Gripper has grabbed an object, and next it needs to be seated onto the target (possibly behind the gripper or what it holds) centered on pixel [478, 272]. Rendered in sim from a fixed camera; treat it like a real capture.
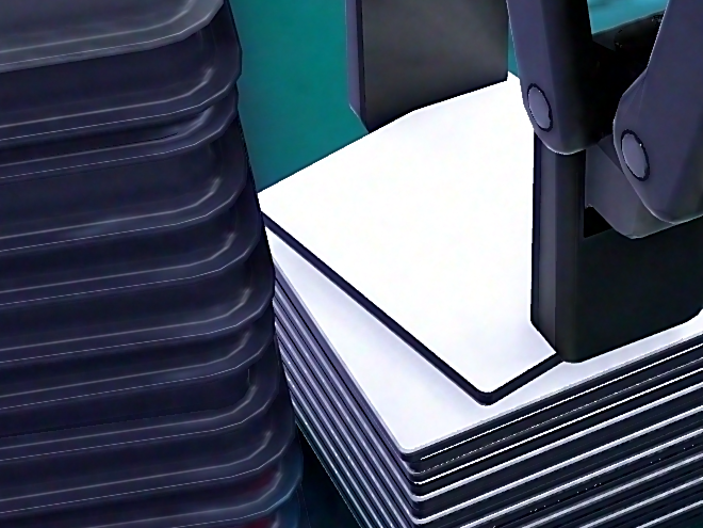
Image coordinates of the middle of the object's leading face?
(492, 230)
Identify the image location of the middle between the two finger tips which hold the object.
(515, 224)
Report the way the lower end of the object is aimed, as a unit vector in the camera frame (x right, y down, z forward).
[0.06, 0.77, 0.63]
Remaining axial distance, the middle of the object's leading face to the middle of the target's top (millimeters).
4.3 mm
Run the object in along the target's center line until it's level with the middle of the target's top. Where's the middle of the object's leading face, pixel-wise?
(494, 254)
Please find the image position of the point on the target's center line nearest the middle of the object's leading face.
(476, 248)
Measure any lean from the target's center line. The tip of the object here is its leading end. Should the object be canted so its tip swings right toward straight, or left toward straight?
Right
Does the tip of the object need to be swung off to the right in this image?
Yes.
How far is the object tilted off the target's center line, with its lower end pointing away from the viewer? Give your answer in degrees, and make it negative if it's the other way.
-1.0
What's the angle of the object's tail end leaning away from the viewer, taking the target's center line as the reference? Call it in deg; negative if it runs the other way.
1.0
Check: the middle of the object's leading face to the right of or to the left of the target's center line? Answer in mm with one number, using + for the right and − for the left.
2.3
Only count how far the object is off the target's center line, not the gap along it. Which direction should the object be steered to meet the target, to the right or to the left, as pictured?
It should be steered to the left.
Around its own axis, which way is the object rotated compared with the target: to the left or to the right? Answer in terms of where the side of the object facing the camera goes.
Right
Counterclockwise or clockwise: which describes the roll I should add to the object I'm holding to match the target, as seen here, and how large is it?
Clockwise, 14.5°.
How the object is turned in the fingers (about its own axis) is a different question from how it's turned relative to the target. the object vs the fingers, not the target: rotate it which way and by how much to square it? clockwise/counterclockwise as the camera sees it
clockwise, 13.1°
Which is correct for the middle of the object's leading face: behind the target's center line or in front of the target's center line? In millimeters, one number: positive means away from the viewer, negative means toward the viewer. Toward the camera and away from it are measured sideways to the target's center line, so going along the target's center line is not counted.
3.2
